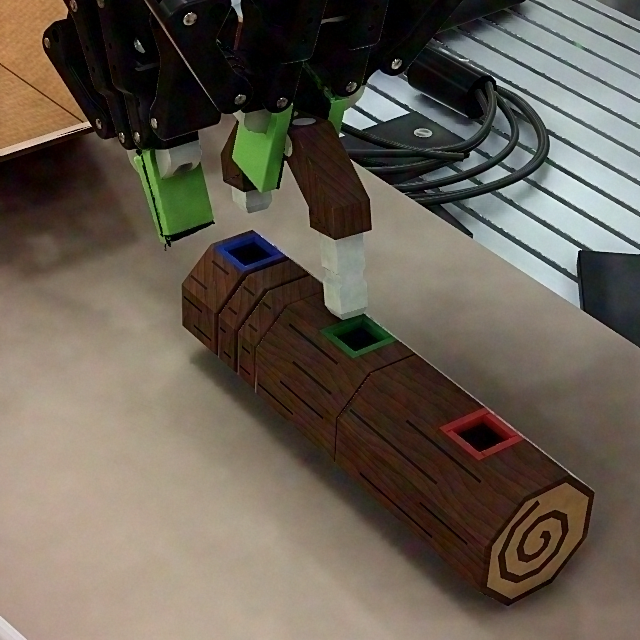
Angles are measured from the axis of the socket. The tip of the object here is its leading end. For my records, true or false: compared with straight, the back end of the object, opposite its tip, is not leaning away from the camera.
False
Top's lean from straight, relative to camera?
11° away from the camera.
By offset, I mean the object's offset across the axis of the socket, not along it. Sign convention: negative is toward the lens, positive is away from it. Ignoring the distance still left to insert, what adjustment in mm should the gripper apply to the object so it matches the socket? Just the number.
-7.9
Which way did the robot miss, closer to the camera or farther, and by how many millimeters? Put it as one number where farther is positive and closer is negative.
+7.9 mm
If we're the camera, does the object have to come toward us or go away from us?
toward us
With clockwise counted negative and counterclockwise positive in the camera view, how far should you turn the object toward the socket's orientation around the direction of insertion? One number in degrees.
+6°
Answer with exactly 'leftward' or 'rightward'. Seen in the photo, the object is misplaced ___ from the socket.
leftward
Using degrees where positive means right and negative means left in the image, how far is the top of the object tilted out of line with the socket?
-7°
